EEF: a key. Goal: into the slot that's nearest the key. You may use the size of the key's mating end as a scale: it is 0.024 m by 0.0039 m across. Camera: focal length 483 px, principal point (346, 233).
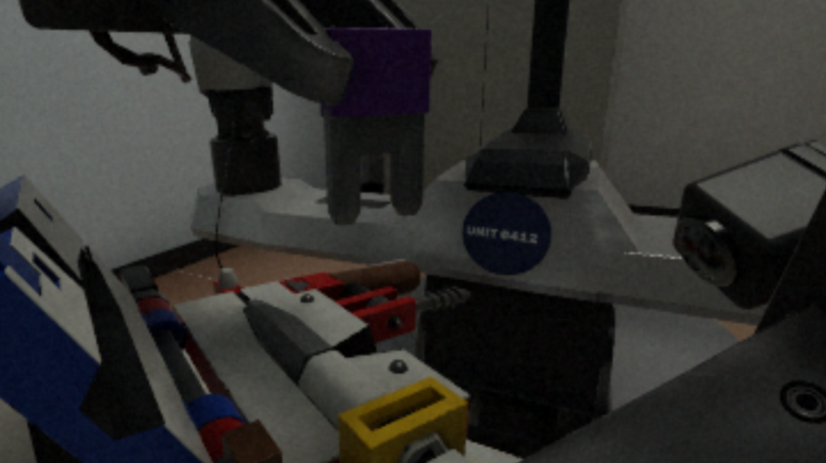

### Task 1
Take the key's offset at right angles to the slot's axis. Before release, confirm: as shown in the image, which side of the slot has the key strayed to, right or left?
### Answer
Left
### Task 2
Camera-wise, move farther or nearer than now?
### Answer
Nearer
